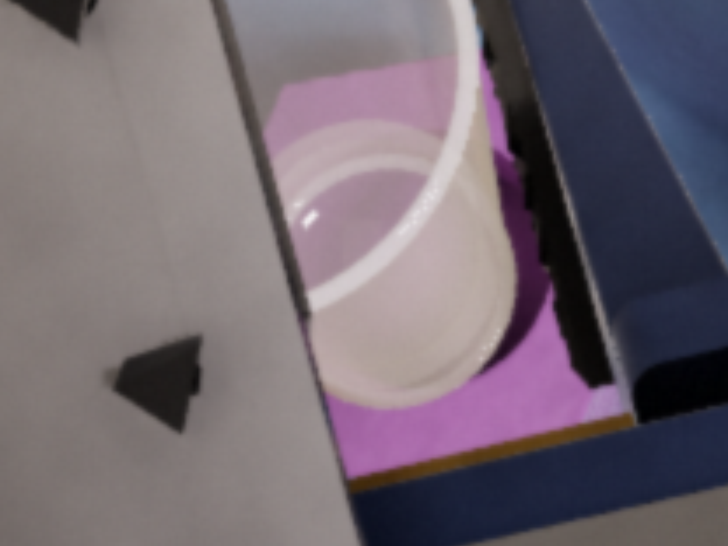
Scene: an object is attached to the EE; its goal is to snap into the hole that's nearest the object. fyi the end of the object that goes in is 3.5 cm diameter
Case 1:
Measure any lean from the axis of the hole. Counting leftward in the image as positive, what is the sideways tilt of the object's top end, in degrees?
-2°
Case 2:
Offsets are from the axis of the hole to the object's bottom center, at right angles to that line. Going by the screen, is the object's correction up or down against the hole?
The correction is up on the screen.
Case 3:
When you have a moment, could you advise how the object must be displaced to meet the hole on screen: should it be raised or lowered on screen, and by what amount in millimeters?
Raised, 4 mm
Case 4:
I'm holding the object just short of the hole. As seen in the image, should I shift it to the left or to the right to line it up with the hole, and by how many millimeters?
To the right, 4 mm
